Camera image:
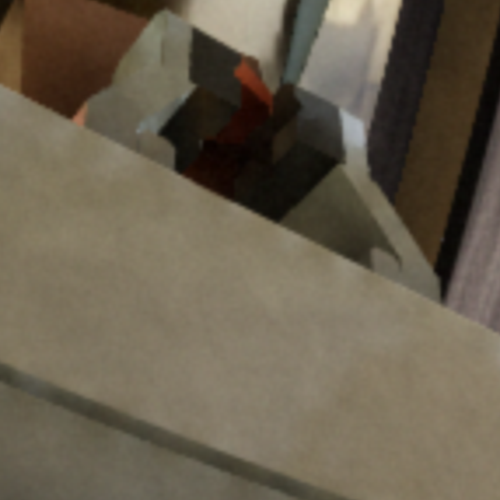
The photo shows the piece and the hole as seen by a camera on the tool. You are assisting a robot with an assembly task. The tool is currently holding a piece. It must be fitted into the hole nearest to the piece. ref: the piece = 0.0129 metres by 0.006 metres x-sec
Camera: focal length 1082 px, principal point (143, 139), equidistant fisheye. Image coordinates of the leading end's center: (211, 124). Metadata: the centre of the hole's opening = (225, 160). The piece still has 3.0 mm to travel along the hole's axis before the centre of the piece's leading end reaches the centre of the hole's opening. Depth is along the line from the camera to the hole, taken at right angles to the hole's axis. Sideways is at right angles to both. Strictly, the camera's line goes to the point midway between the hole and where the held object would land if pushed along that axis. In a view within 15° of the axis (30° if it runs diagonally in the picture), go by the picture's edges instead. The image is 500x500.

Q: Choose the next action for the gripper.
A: Turn the piece 9° anticlockwise, as seen from its tail end. Move the piece 5.6 mm to the right and 1.9 mm toward the viewer. Then slide it straight in.
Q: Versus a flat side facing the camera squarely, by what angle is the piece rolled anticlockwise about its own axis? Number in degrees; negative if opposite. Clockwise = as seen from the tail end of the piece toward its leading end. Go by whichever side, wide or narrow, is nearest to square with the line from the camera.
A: 21
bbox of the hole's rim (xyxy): [185, 134, 264, 186]
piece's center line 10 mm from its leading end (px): (241, 86)
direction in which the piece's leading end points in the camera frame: [-0.46, 0.63, 0.62]
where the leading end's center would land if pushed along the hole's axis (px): (203, 136)
